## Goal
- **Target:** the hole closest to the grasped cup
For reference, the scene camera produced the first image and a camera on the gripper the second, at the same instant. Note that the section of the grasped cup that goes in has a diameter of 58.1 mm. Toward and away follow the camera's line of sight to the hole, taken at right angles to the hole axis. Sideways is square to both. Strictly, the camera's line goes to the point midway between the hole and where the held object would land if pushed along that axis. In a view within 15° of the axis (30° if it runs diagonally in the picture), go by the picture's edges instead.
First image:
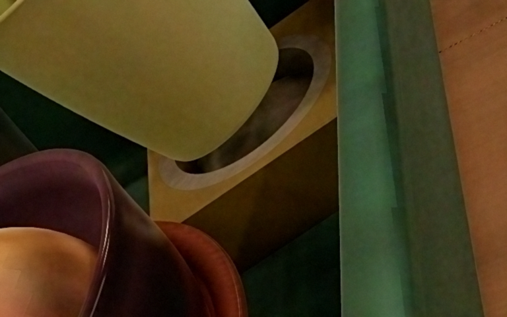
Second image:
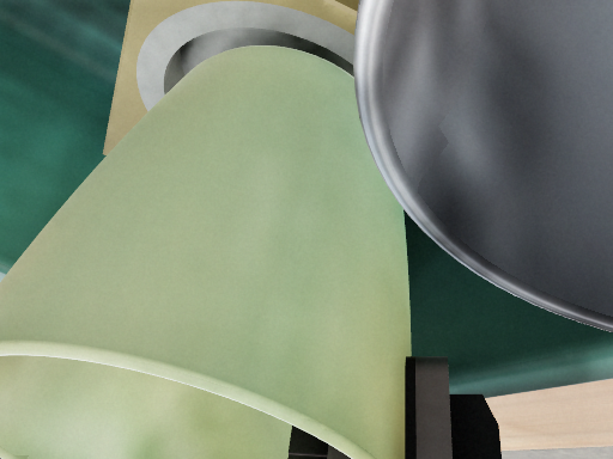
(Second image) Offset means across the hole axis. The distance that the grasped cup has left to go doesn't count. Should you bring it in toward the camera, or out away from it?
Out away from it

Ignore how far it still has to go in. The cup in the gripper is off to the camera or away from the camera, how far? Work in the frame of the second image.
To the camera, 2.9 mm.

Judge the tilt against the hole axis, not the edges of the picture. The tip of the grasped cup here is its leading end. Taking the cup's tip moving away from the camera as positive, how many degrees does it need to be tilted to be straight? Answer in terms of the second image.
-8°
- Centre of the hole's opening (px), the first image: (242, 108)
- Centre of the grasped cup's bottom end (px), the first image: (224, 99)
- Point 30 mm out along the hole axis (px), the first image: (188, 46)
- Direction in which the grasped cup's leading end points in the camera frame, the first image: [0.69, 0.57, 0.45]
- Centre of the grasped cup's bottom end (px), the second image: (284, 135)
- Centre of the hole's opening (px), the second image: (278, 120)
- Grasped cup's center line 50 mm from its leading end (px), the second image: (225, 309)
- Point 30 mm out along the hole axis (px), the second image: (242, 221)
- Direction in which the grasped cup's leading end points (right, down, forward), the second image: [0.21, -0.76, 0.61]
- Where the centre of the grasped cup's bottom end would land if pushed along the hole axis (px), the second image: (290, 117)
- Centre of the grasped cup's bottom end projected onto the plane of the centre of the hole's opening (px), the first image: (233, 111)

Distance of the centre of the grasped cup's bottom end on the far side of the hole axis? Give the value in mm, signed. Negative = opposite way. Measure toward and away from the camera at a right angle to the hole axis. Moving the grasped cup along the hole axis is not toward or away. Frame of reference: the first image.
3.0

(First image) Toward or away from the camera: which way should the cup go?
Toward the camera

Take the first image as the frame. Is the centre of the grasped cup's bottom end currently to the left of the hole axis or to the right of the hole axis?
Left
